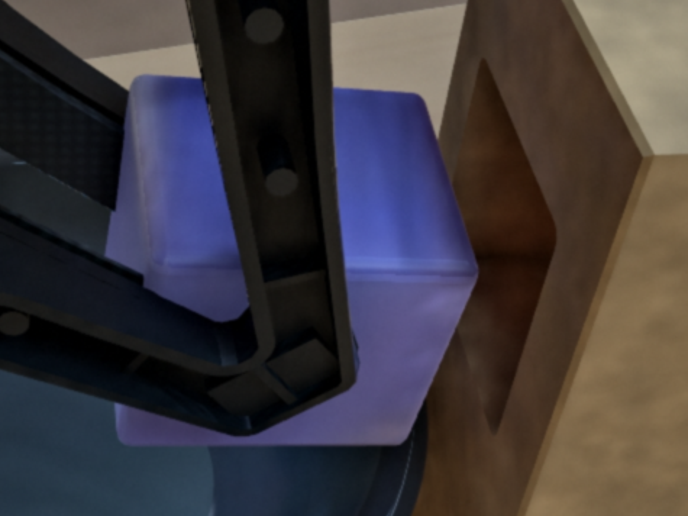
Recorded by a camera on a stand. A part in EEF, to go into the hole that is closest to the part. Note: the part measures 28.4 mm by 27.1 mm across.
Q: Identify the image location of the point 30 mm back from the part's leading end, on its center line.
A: (138, 261)
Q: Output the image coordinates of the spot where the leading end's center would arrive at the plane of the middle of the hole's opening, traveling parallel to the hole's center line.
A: (473, 268)
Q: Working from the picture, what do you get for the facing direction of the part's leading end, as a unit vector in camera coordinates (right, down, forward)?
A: [0.97, 0.03, 0.26]
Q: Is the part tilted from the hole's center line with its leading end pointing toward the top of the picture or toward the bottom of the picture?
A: down
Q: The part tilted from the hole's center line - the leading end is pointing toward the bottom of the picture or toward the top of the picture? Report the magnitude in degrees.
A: down, 4°
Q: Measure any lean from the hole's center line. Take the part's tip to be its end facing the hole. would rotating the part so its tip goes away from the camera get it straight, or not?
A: no
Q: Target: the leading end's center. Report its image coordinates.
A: (416, 270)
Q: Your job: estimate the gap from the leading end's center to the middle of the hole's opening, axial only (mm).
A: 6 mm
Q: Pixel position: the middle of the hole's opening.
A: (488, 247)
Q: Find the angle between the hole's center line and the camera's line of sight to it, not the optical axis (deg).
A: 72°
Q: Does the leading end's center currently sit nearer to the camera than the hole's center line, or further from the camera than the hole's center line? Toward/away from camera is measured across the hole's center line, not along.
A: further
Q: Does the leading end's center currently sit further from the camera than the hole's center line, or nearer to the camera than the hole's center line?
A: further
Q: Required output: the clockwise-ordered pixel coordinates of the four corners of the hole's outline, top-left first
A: (482, 51), (559, 233), (494, 442), (434, 258)
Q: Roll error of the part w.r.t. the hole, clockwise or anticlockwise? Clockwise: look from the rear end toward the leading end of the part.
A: clockwise
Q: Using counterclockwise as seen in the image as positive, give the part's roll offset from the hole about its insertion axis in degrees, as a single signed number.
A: -3
